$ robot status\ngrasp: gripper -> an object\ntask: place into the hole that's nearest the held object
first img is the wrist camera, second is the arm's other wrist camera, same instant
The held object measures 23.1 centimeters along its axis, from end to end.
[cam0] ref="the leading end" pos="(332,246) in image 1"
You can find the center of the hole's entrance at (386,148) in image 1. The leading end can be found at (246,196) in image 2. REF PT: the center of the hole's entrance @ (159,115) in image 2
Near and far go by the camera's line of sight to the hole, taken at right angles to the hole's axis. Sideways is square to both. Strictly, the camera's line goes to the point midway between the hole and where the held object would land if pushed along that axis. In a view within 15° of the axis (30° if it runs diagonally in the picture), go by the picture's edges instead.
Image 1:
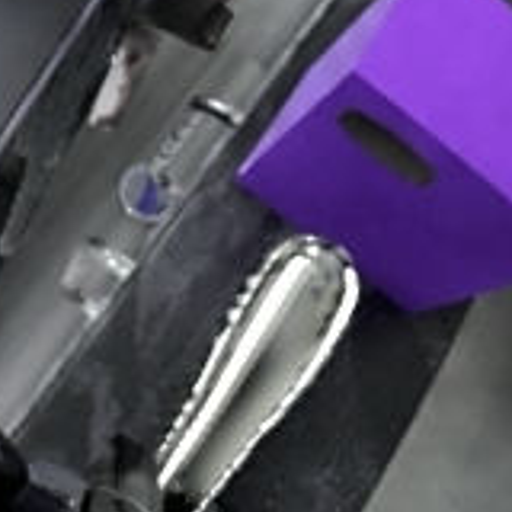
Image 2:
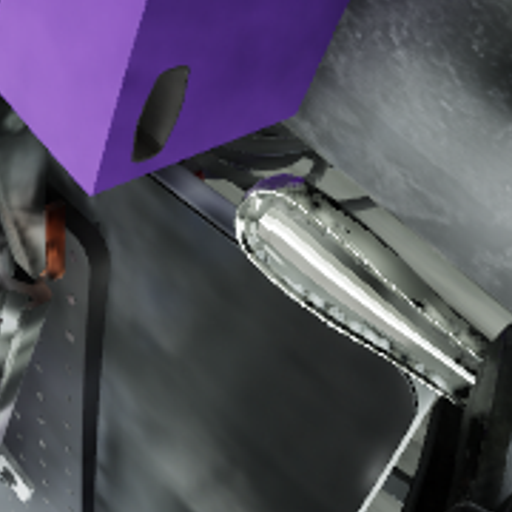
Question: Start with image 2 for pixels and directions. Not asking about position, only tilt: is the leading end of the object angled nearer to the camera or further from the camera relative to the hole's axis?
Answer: Nearer
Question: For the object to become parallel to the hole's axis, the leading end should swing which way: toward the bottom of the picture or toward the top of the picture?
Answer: Up
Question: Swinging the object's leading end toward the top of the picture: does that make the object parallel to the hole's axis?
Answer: Yes
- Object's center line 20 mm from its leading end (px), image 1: (276,334)
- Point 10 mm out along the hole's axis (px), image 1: (366,184)
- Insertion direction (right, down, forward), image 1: [0.54, -0.74, 0.39]
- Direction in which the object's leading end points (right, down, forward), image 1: [0.56, -0.76, 0.32]
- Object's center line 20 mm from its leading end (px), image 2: (331,265)
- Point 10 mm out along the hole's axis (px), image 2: (192,146)
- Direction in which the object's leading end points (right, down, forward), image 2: [-0.77, -0.57, 0.29]
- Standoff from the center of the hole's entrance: 25.3 mm
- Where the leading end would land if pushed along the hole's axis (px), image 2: (158,115)
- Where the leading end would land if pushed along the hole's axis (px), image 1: (388,148)
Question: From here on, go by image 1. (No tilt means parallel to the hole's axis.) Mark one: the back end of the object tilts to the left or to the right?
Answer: left
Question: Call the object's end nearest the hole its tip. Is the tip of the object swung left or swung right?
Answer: It's swung right.
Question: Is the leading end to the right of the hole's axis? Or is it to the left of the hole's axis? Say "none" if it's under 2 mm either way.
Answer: none
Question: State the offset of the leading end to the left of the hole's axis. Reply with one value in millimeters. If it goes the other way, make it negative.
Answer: -0.3
